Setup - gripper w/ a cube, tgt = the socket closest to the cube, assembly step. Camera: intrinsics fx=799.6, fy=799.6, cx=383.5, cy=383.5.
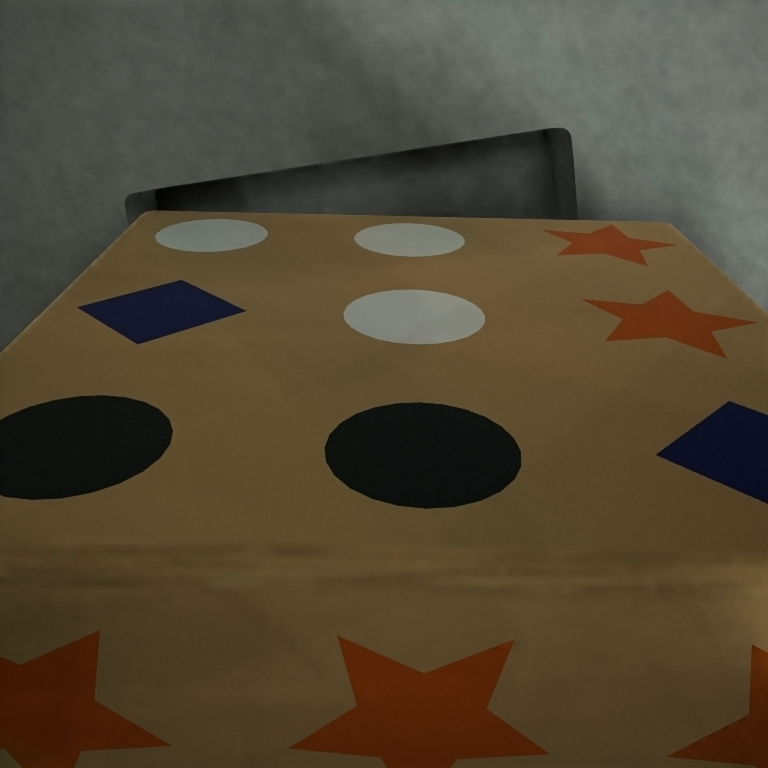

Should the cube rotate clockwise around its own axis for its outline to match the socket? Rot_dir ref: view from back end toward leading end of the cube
No

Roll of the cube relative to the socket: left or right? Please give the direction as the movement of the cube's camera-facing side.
Right

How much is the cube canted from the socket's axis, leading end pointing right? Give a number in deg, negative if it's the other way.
+1

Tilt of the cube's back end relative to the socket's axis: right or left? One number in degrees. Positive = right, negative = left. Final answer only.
-1

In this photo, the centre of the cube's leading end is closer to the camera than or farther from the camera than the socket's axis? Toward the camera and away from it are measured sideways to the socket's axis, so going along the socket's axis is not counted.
Farther

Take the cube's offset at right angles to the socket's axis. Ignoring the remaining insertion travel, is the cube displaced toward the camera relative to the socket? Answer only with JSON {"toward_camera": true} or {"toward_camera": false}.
{"toward_camera": false}

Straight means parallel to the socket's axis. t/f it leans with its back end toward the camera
false

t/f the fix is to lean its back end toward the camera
true

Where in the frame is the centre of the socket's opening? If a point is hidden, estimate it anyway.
[377, 374]

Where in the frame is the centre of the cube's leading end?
[399, 440]

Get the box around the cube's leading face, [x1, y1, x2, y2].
[141, 206, 674, 619]

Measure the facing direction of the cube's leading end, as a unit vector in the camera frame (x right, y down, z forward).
[0.01, -0.46, 0.89]

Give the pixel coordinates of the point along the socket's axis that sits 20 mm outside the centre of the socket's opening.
[377, 424]

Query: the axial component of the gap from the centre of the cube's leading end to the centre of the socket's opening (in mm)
18.0 mm

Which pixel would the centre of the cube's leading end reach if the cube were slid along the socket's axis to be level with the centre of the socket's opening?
[396, 393]

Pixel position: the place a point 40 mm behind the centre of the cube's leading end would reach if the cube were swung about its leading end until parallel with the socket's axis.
[412, 637]
